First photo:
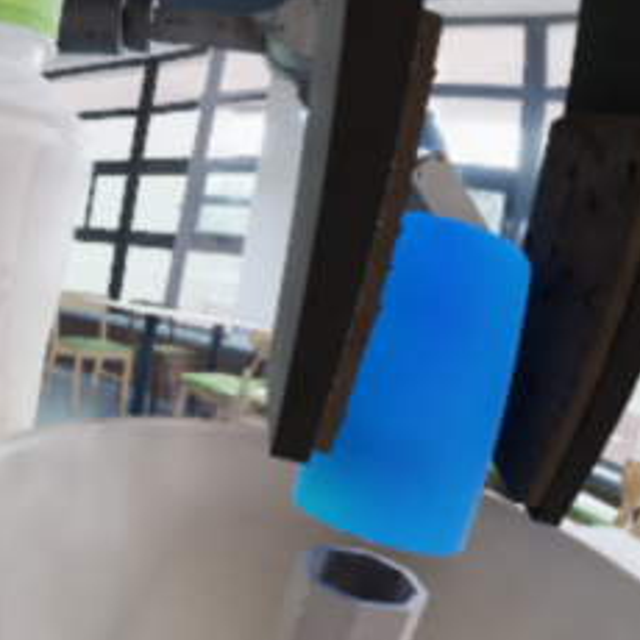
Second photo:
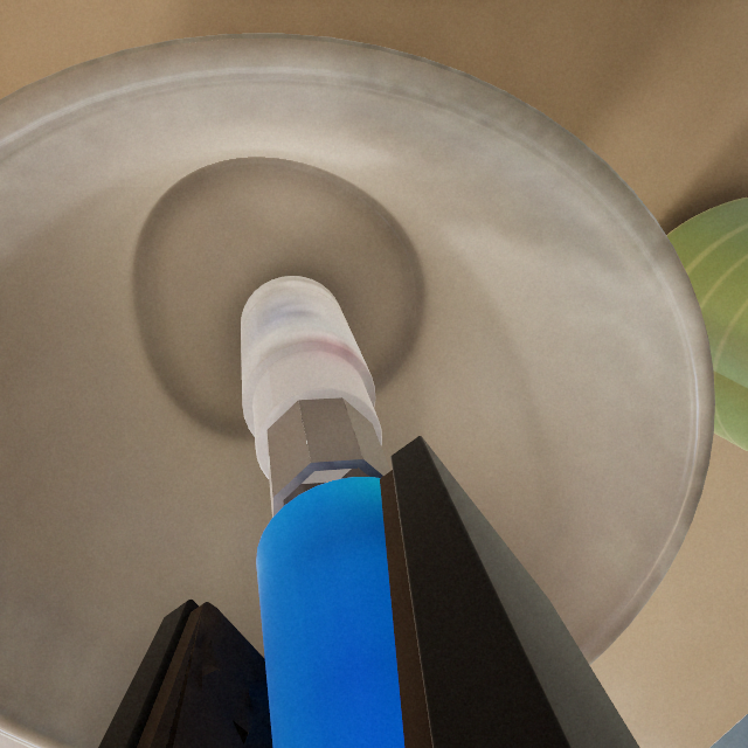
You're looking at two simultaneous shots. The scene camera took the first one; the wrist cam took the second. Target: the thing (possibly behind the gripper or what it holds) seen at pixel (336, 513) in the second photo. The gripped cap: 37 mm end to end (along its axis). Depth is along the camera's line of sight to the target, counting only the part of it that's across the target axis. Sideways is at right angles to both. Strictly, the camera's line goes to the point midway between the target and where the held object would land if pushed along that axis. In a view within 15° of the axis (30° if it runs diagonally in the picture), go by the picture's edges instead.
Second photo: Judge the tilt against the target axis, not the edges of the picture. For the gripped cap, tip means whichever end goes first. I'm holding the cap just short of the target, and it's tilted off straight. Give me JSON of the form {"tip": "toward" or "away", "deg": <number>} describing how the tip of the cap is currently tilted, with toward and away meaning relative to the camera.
{"tip": "toward", "deg": 5.4}
